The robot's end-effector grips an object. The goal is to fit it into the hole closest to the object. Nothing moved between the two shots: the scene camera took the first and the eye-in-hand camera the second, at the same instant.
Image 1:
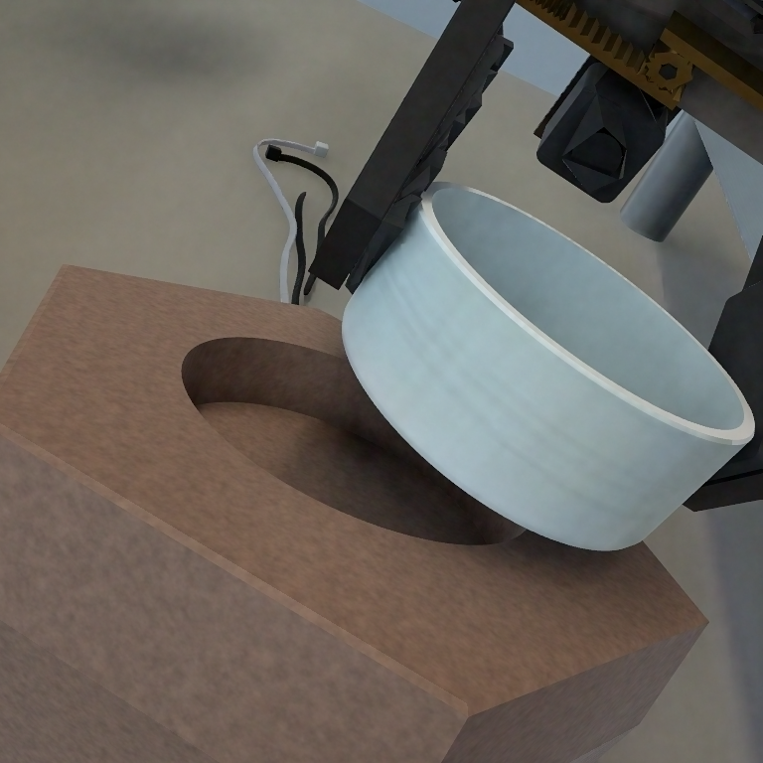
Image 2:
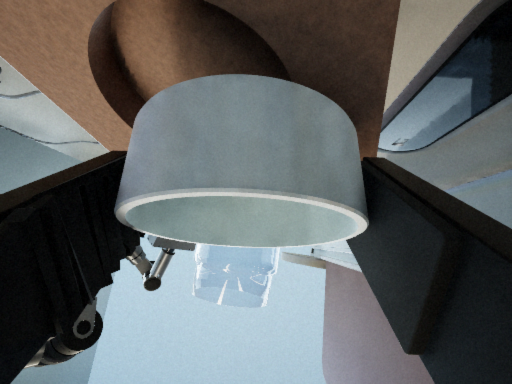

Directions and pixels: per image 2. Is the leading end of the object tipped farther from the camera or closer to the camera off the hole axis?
Closer
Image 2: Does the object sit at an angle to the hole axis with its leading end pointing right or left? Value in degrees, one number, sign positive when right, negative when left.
-11
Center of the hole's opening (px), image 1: [363, 427]
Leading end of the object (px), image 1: [496, 410]
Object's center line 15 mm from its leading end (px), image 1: [545, 350]
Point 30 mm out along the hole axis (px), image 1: [429, 287]
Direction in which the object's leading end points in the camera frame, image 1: [-0.51, 0.74, 0.44]
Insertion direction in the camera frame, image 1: [-0.41, 0.86, 0.30]
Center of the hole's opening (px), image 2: [196, 107]
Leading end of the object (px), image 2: [246, 149]
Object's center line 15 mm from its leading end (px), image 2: [244, 192]
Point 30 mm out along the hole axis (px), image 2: [168, 176]
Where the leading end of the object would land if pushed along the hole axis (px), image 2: [254, 118]
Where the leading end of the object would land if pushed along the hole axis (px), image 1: [463, 474]
